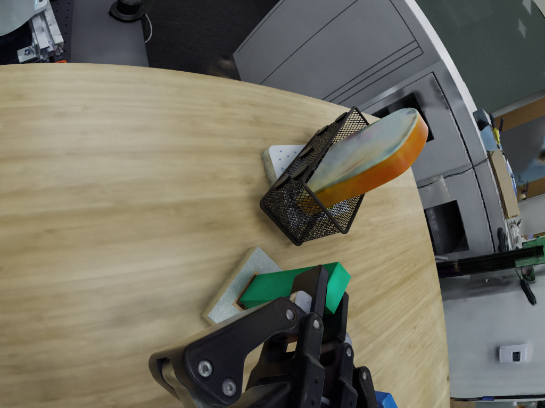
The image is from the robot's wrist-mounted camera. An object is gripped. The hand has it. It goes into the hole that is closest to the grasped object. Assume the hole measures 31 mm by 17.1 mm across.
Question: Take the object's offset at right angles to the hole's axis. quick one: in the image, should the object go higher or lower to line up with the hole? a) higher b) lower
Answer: b
